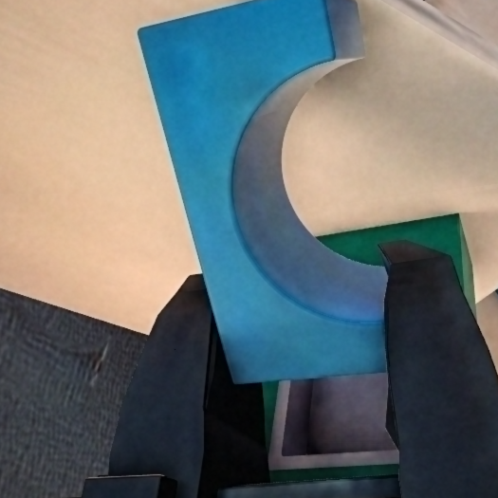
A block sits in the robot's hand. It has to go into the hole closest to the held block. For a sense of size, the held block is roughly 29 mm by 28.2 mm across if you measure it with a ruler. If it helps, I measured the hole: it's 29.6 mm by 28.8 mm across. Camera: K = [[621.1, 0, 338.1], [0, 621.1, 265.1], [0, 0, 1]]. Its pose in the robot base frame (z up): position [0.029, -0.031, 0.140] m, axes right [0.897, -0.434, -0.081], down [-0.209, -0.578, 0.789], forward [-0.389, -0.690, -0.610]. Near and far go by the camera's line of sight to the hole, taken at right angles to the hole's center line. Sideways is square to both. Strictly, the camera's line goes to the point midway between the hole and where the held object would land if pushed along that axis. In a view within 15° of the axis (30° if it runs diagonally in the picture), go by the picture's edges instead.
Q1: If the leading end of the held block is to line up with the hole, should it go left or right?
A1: Left

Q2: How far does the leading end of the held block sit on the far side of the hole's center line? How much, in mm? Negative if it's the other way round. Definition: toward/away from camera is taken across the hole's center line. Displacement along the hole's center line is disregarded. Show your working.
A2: Leading end at (328,343), hole at (351,388)
Gap along the axis ≈ 22.2 mm
Pushed straight in, it lands at (361,395)
Its miss has a component of 11.4 px towards the camera
Scale that way ≈ 3.96 px/mm
Offset = 11.4 / 3.96 = 2.9 mm
=> -2.9

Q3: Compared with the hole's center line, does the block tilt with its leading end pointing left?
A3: Yes

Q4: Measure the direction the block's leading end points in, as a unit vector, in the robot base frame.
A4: [-0.14, -0.82, 0.55]

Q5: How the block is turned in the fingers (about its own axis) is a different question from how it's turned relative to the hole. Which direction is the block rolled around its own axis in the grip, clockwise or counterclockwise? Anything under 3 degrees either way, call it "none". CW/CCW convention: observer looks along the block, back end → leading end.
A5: none

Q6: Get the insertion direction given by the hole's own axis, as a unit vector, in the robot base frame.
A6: [-0.13, -0.99, 0.00]

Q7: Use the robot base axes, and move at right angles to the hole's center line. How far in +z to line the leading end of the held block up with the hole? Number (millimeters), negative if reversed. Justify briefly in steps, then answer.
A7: Move right ≈ -1.1 mm, along [0.83, -0.11, -0.55]
Move away from the camera ≈ 2.9 mm, along [-0.54, 0.07, -0.84]
z: -1.1 × -0.55 + 2.9 × -0.84 = -1.8 mm
=> -1.8

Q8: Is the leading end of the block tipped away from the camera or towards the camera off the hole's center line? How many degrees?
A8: 28 degrees towards

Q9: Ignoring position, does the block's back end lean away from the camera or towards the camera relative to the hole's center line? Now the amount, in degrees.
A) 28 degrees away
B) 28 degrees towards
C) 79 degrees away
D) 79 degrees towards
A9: A

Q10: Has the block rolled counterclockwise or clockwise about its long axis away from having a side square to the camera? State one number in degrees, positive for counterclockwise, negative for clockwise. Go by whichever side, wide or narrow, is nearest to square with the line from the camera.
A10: -18
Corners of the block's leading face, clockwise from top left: (278,321), (410,307), (394,373), (231,386)
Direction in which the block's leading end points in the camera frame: [0.19, 0.94, 0.29]
